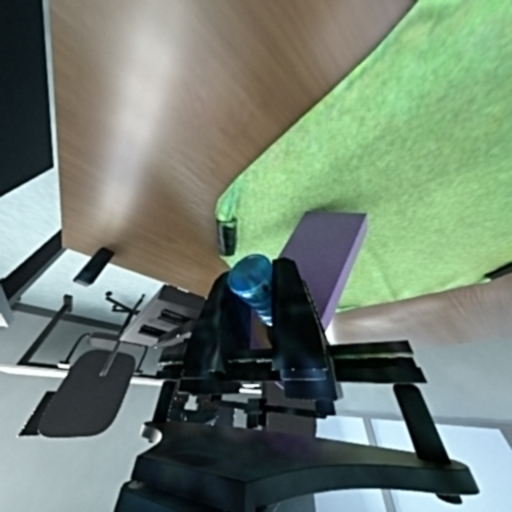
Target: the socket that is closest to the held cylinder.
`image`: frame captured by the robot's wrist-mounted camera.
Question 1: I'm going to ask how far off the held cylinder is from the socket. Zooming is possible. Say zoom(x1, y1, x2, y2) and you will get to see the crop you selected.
zoom(210, 240, 350, 380)
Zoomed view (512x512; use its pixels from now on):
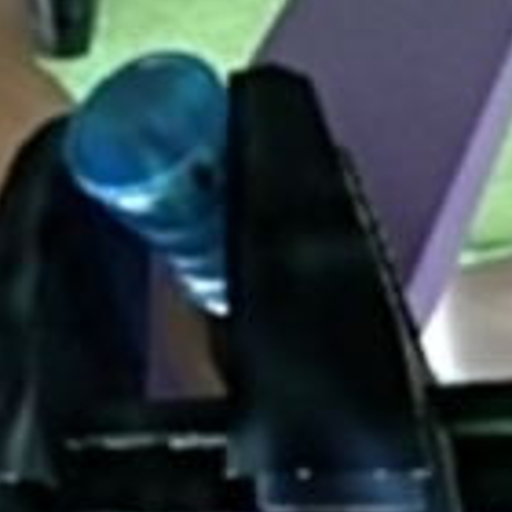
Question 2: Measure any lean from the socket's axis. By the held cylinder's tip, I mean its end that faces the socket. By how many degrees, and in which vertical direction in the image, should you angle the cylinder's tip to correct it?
4° up
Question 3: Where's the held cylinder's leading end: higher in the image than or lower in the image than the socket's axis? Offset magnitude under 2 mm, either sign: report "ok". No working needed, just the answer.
Higher
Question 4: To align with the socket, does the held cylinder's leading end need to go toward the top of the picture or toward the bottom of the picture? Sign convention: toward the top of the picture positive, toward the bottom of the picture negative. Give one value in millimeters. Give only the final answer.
-6.1
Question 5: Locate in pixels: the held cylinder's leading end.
[238, 242]
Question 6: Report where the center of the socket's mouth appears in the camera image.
[252, 304]
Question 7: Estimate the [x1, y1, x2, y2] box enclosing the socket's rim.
[178, 227, 333, 394]
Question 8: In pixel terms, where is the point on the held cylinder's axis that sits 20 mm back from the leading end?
[188, 177]
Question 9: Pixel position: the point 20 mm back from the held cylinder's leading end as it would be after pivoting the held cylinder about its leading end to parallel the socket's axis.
[187, 186]
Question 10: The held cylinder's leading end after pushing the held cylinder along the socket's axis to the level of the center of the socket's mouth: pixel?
[259, 266]
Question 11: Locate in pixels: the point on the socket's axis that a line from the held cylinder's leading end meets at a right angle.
[230, 282]
